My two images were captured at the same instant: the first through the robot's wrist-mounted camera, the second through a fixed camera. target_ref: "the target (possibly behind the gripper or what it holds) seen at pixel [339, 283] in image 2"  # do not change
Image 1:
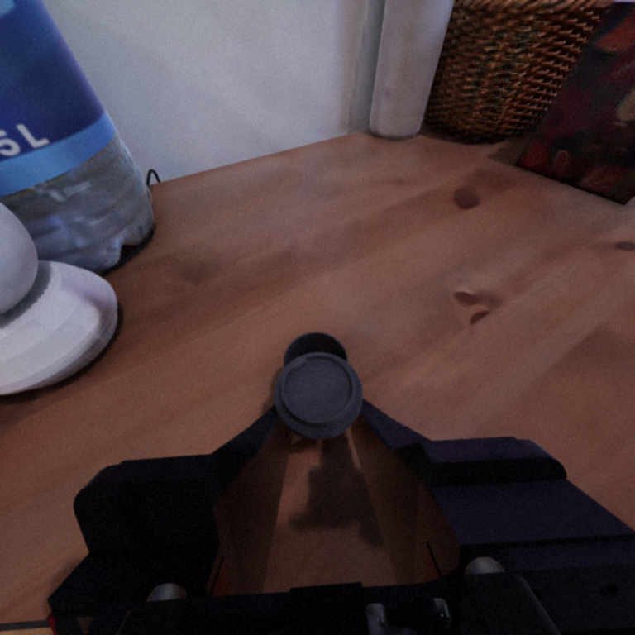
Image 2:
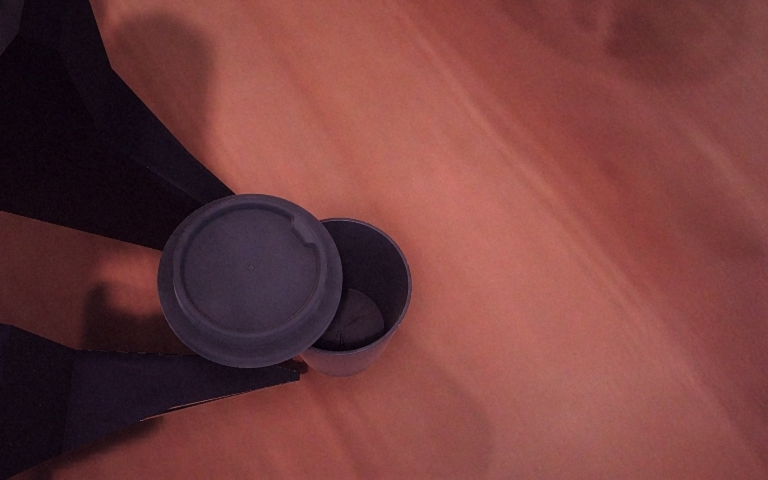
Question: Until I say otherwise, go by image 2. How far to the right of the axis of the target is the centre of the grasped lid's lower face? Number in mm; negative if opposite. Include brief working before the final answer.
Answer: Leading end at [252, 279], target at [339, 283]
Gap along the axis ≈ 5.1 mm
Pushed straight on, it lands at [254, 287]
Its miss has a component of 83.7 px to the left
Scale that way ≈ 4.81 px/mm
Offset = 83.7 / 4.81 = 17.4 mm
Final answer: -17.4
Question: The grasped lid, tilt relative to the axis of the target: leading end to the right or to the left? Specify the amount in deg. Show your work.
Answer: Leading end at [252, 279]
10 mm back along its center line: [250, 260]
If it were straight, that would be at [246, 260]
The difference has a component of 4.7 px to the right
At about 5.38 px/mm, that's 4.7 / 5.38 = 0.9 mm
Its back end leans asin(0.9 / 10) = 5° that way, so its leading end points to the left
Final answer: 5 degrees left
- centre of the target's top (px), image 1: [315, 359]
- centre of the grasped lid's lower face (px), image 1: [318, 392]
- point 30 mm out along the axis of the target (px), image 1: [313, 325]
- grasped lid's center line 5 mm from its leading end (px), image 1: [318, 387]
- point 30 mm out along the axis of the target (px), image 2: [338, 223]
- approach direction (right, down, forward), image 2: [-0.06, 0.40, 0.92]
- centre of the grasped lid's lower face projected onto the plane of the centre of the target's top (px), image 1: [318, 396]
